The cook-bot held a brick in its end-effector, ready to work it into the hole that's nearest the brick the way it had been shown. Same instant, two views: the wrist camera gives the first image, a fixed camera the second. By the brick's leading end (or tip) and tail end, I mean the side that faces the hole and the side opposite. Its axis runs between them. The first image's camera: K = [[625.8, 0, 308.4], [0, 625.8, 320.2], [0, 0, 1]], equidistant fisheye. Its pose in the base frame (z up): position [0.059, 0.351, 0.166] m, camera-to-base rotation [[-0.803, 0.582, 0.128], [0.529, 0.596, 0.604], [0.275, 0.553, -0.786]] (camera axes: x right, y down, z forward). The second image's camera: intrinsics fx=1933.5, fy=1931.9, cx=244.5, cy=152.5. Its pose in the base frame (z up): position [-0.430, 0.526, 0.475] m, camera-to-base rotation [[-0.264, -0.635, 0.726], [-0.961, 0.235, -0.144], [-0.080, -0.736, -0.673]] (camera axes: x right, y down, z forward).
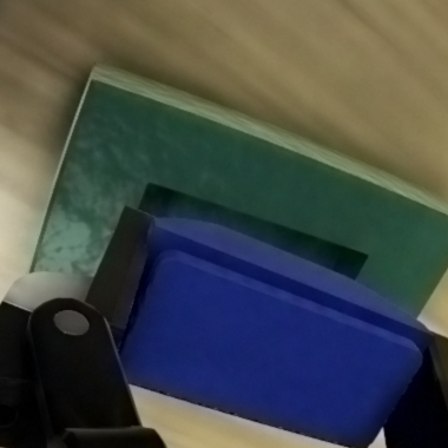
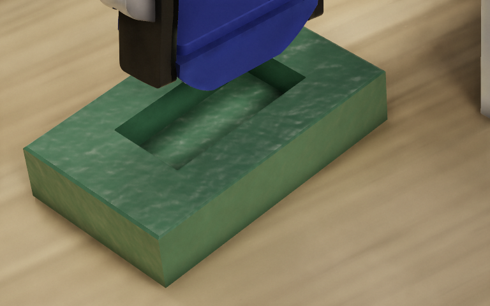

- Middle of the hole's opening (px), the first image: [241, 273]
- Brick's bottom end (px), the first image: [256, 313]
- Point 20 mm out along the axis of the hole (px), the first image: [257, 314]
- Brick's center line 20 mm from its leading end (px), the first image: [273, 355]
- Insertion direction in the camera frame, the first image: [-0.28, -0.55, 0.79]
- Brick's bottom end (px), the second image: [216, 47]
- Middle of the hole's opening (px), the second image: [210, 103]
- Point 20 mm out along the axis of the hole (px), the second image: [205, 60]
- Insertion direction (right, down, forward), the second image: [0.08, 0.74, 0.67]
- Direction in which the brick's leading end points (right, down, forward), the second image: [-0.07, 0.73, 0.68]
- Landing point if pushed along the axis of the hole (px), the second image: [222, 103]
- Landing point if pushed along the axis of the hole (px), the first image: [236, 260]
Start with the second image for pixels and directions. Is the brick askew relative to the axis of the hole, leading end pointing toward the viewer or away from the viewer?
Away
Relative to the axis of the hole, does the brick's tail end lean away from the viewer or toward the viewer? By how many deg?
Toward, 1.6°
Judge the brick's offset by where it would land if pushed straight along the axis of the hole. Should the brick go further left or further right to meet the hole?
left
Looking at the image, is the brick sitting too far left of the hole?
No
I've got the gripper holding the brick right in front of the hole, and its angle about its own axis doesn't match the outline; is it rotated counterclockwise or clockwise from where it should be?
It's rotated 2.8° clockwise from where it should be.
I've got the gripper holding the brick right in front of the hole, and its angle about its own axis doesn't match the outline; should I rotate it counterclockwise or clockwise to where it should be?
Rotate it 2.8° counterclockwise.
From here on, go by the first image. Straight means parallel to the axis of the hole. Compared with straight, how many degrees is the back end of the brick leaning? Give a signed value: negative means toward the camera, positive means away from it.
-8.5°
